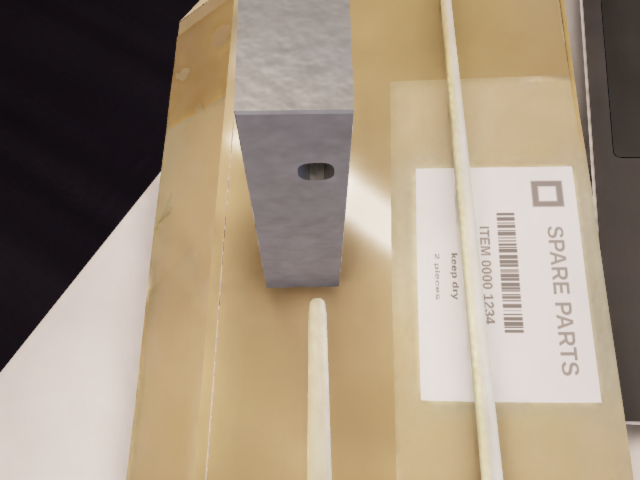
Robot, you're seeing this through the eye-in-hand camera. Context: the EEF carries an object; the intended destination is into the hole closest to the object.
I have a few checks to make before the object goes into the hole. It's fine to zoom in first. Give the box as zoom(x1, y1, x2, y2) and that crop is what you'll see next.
zoom(150, 90, 460, 400)
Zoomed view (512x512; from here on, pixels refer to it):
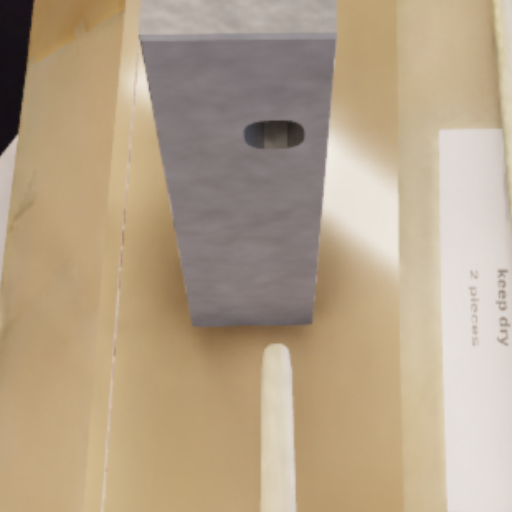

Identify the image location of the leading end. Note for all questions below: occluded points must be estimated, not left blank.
[276, 348]

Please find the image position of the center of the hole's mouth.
[274, 135]

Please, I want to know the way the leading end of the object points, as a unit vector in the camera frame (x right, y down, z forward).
[-0.01, -0.78, 0.63]

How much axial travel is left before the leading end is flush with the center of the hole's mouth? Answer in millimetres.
29.2 mm

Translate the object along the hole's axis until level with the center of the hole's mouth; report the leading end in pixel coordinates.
[273, 141]

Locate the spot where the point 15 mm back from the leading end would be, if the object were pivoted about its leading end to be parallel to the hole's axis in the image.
[278, 467]

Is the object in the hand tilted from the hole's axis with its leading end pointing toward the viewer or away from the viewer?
away

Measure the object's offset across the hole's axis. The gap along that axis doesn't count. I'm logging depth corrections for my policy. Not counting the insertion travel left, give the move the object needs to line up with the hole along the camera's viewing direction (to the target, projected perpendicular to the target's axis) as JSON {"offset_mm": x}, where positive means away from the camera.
{"offset_mm": -1.8}
